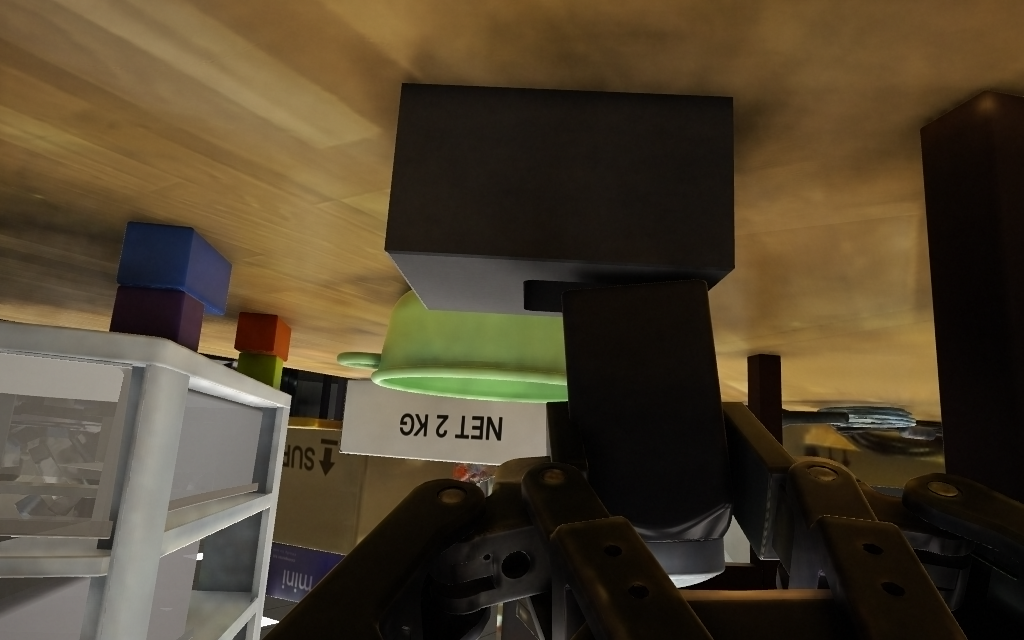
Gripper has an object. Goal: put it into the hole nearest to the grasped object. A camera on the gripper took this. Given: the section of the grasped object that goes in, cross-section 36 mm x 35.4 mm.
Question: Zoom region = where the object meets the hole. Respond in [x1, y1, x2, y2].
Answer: [420, 160, 890, 630]
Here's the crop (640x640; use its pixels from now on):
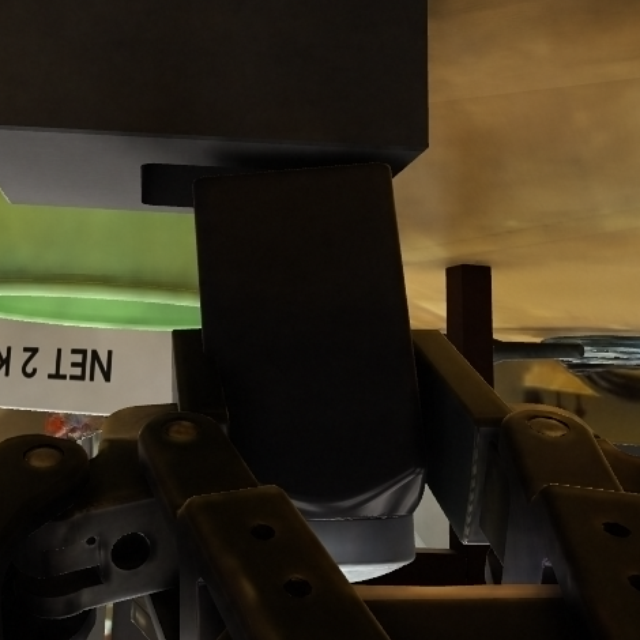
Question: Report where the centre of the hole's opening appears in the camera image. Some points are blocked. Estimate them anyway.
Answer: (231, 190)
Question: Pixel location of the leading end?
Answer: (291, 195)
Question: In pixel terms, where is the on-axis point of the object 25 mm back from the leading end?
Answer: (300, 321)
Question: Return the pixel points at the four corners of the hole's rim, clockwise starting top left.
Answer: (140, 162), (342, 173), (305, 213), (141, 204)
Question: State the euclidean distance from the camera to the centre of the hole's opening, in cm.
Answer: 18.8 cm
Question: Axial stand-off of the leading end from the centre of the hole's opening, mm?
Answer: 4.2 mm
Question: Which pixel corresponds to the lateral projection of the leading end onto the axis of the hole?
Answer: (230, 209)
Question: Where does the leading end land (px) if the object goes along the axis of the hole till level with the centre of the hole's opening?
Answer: (291, 175)
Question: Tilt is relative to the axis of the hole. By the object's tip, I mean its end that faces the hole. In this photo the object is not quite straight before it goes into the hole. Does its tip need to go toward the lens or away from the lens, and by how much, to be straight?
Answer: Toward the lens, 3°
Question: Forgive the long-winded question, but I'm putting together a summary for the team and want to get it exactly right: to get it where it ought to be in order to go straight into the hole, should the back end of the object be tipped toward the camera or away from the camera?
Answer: Away
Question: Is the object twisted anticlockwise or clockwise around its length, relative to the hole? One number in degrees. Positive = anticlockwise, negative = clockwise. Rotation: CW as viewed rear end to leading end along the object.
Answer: 11
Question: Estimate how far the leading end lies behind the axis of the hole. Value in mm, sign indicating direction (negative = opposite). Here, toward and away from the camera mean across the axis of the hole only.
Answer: -14.3
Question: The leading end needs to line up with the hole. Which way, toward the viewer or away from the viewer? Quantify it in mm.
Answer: 14.3 mm away
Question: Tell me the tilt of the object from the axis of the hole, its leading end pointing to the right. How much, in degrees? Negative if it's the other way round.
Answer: -5
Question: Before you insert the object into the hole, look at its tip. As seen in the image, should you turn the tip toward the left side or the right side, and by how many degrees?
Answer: The right side, 5 degrees
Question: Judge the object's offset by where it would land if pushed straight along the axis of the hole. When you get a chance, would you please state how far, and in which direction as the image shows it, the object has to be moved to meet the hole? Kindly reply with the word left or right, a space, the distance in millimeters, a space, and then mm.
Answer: left 12.3 mm
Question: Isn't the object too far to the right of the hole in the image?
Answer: Yes
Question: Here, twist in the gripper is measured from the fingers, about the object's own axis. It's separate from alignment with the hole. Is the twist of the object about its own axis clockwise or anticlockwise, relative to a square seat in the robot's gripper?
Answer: Anticlockwise
